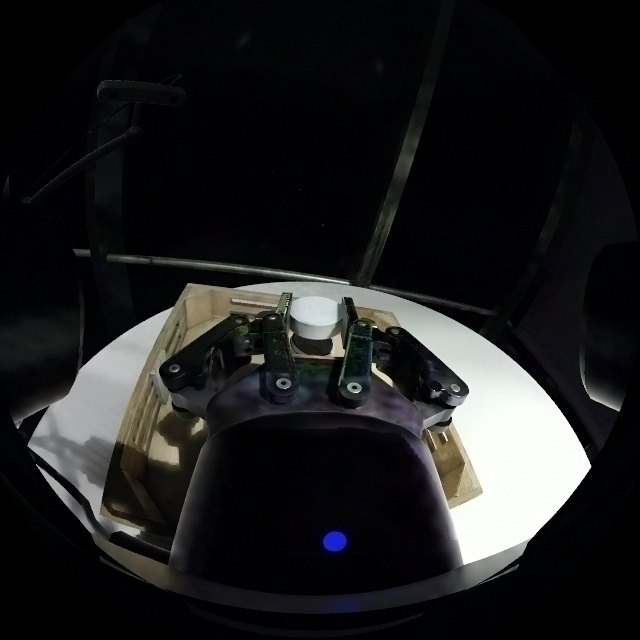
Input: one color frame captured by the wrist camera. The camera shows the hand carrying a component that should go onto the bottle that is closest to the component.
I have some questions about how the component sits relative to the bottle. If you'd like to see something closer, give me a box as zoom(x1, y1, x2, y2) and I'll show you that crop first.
zoom(240, 280, 350, 390)
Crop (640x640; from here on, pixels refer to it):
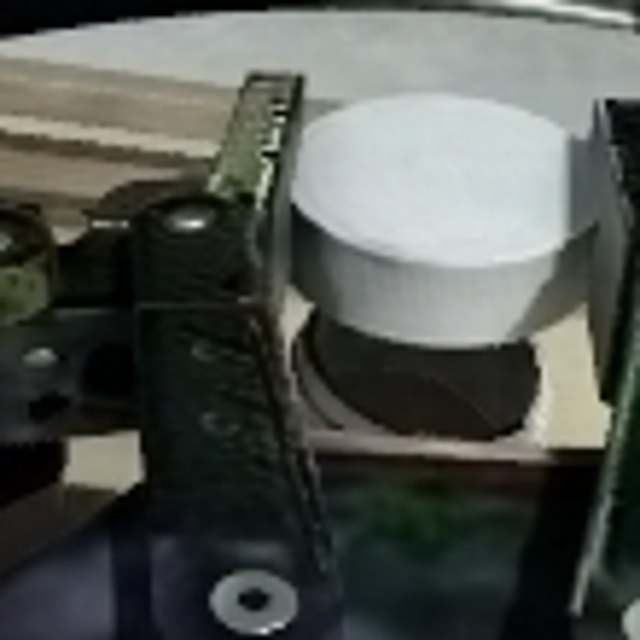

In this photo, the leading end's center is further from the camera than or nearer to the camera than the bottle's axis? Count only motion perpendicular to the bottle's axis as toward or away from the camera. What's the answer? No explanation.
Nearer

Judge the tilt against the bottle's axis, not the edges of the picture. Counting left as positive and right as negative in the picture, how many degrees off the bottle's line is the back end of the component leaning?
10°

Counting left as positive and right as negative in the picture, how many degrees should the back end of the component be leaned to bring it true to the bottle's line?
-10°

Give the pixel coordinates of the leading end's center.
(438, 250)

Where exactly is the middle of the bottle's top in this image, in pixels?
(429, 351)

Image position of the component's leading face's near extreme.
(406, 345)

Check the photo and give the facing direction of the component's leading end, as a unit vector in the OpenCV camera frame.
[-0.08, 0.84, 0.54]

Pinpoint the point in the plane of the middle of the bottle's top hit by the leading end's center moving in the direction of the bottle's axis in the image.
(402, 366)
